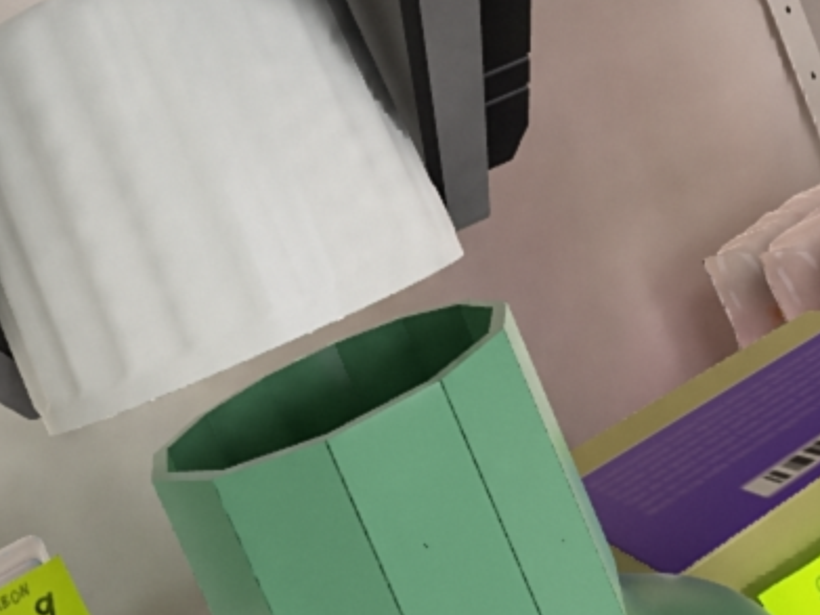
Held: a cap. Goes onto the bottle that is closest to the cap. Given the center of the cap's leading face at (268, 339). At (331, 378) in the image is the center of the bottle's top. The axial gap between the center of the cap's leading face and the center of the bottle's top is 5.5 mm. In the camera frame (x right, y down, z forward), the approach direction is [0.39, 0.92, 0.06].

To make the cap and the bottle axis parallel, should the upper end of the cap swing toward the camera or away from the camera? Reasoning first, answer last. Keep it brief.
If it were straight, the cap would be seen about 83° from end-on
It's seen about 87° from end-on
Its upper end leans 87 - 83 = 4° away from the camera, so its lower end points toward the camera
Answer: Toward
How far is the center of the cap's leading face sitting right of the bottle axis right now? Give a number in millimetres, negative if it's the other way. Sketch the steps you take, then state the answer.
Lower end at (268, 339), bottle at (331, 378)
Gap along the axis ≈ 5.5 mm
Pushed straight on, it lands at (290, 389)
Its miss has a component of 42.1 px left
Scale that way ≈ 10.15 px/mm
Offset = 42.1 / 10.15 = 4.1 mm
Answer: -4.1
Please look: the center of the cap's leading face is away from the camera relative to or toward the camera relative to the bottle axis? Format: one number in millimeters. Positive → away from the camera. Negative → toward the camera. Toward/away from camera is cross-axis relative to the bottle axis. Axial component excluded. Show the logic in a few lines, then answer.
Lower end at (268, 339), bottle at (331, 378)
Gap along the axis ≈ 5.5 mm
Pushed straight on, it lands at (290, 389)
Its miss has a component of 7.4 px away from the camera
Scale that way ≈ 2.08 px/mm
Offset = 7.4 / 2.08 = 3.6 mm
Answer: 3.6
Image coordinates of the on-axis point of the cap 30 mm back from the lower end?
(152, 70)
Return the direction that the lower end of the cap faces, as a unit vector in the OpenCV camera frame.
[0.40, 0.92, -0.02]
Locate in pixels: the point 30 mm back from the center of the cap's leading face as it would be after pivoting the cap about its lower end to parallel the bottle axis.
(147, 64)
